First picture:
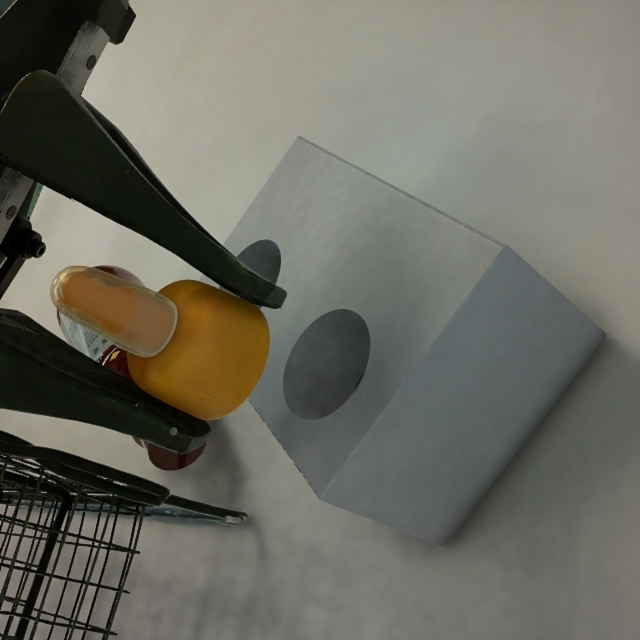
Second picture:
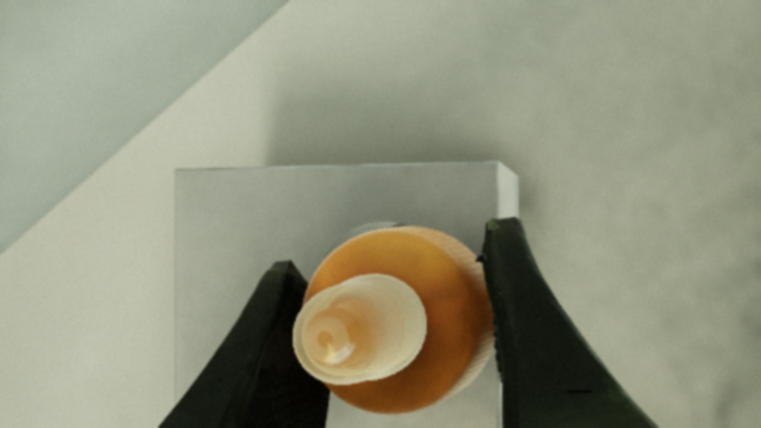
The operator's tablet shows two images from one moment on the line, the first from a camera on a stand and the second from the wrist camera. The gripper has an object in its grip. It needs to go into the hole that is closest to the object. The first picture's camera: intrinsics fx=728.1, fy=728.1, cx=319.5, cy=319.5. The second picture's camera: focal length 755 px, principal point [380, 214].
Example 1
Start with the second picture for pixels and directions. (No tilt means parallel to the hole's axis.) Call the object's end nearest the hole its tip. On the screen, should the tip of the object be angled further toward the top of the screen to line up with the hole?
Yes
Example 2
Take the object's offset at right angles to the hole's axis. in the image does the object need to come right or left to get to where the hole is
left
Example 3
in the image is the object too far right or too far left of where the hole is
too far right
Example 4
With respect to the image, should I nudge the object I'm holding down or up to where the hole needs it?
up
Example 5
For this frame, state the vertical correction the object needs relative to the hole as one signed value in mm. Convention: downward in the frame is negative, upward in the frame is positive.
+0.6 mm
